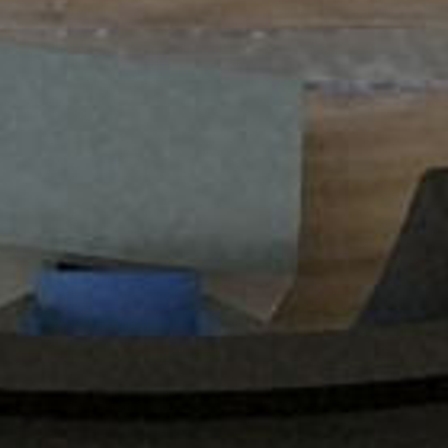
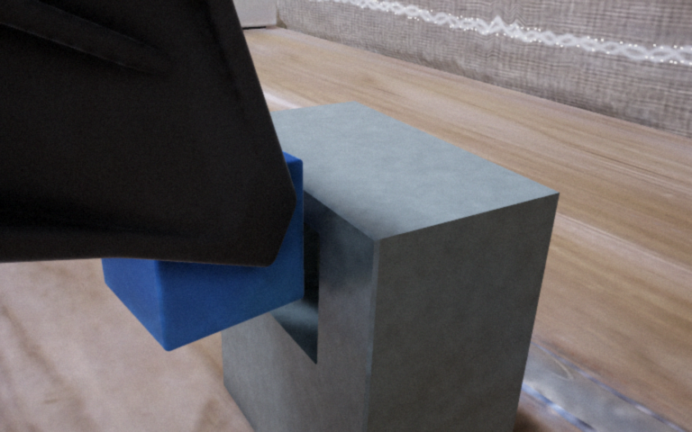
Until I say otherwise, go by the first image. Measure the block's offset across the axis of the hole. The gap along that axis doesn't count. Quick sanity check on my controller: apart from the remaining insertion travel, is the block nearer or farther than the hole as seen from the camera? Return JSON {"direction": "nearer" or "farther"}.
{"direction": "nearer"}
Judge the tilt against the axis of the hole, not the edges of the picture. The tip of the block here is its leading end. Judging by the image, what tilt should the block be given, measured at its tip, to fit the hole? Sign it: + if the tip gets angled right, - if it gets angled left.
7°
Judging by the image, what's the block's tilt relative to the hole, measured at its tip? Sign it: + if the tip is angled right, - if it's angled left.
-7°
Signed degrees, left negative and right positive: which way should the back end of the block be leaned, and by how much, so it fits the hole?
-7°
